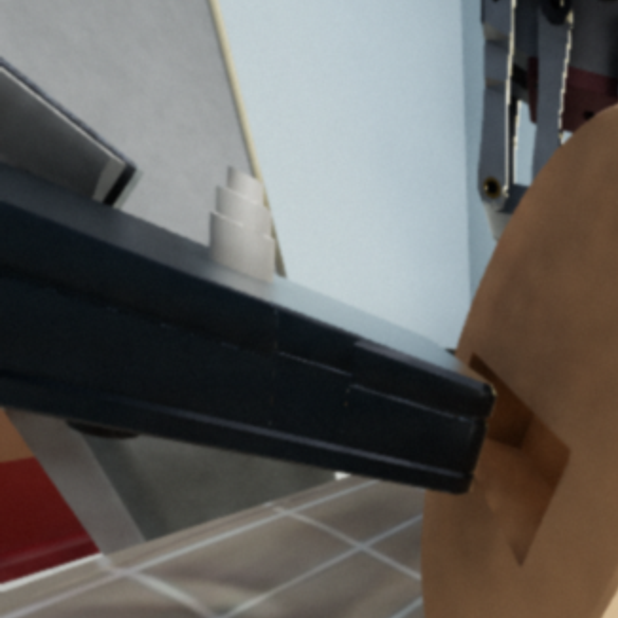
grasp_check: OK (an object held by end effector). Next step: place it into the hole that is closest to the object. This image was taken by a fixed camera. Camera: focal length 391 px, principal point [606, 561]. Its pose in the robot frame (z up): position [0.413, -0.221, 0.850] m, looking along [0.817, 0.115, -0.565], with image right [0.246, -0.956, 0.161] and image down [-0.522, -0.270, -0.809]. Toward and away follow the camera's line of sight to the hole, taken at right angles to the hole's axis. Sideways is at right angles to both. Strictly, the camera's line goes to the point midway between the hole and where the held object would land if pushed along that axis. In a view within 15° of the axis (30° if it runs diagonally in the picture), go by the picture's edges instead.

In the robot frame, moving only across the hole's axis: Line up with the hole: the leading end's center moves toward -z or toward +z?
-z
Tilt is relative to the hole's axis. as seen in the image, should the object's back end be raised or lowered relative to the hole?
it should be raised.
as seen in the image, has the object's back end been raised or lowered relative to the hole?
it's been lowered.
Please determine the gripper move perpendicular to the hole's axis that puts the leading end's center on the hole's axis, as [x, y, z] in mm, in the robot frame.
[-5.9, -4.5, -1.5]
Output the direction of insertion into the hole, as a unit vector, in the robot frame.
[0.62, -0.71, -0.32]
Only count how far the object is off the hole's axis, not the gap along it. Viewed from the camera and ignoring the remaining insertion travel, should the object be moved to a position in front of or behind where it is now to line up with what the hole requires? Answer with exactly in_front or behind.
in_front
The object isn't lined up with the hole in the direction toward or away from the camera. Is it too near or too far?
Too far
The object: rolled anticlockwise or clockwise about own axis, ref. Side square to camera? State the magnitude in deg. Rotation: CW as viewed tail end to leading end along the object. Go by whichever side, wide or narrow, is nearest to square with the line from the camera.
9° clockwise
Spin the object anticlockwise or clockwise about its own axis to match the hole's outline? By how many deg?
4° clockwise
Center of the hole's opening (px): [491, 434]
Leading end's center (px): [447, 400]
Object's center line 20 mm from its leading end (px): [311, 354]
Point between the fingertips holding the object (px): [58, 239]
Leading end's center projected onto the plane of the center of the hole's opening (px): [484, 413]
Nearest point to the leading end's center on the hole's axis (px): [452, 421]
